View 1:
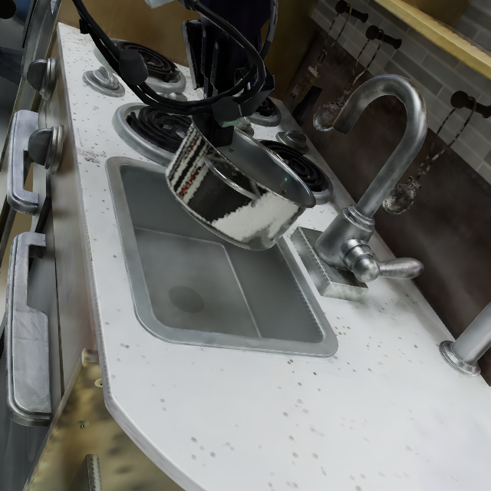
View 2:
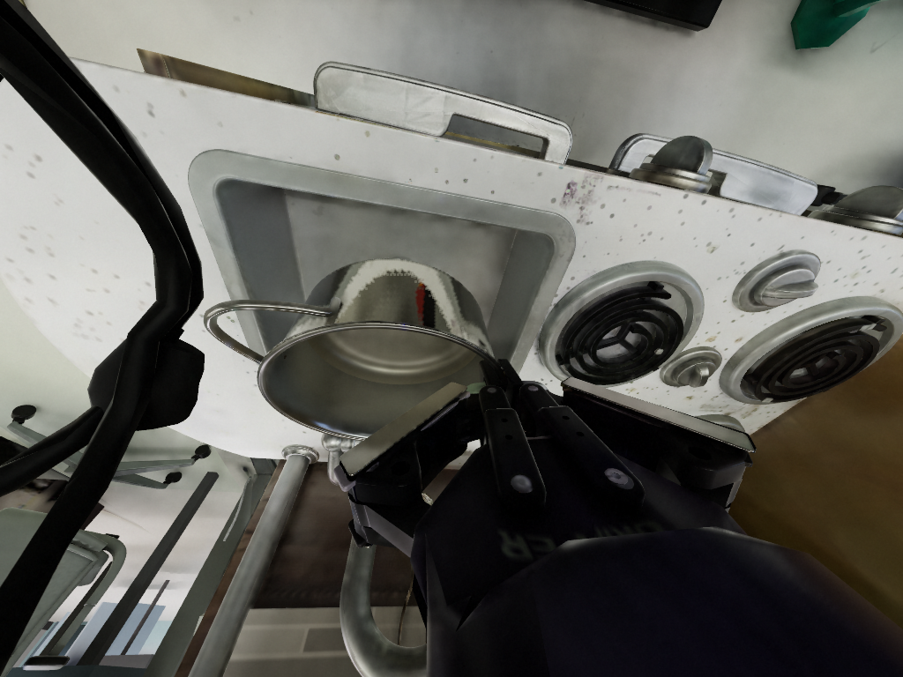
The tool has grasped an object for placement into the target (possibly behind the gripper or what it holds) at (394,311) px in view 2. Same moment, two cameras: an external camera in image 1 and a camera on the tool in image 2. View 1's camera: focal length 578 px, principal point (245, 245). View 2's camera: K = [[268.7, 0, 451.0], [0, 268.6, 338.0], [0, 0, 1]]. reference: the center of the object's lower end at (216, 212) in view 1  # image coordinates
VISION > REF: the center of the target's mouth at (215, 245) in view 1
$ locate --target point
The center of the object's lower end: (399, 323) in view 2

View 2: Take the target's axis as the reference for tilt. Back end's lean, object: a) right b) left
a
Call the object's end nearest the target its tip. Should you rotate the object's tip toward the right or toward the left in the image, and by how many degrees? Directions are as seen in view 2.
Toward the right, 5°
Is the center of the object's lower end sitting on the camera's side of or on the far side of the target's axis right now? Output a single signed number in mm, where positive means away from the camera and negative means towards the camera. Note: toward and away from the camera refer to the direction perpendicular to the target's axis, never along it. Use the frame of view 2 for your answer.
-11.9
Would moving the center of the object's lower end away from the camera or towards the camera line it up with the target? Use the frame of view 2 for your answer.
Away
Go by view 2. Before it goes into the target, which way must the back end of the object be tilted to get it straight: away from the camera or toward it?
The back end must be tilted 11° toward the camera.
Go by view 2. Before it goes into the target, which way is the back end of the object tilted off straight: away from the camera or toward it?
The back end is tilted 11° away from the camera.
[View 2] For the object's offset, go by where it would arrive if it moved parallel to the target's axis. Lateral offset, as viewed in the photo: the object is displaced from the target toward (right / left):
Right
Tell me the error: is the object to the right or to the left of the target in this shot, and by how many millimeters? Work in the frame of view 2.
To the right, 5.7 millimeters
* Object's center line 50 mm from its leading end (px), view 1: (248, 168)
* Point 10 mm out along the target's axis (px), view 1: (219, 237)
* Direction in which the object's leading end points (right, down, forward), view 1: [-0.57, 0.74, 0.34]
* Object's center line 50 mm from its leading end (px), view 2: (392, 384)
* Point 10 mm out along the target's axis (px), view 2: (392, 318)
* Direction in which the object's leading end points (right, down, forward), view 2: [-0.05, -0.76, 0.64]
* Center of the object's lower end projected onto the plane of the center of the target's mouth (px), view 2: (404, 301)
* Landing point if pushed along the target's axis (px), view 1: (203, 238)
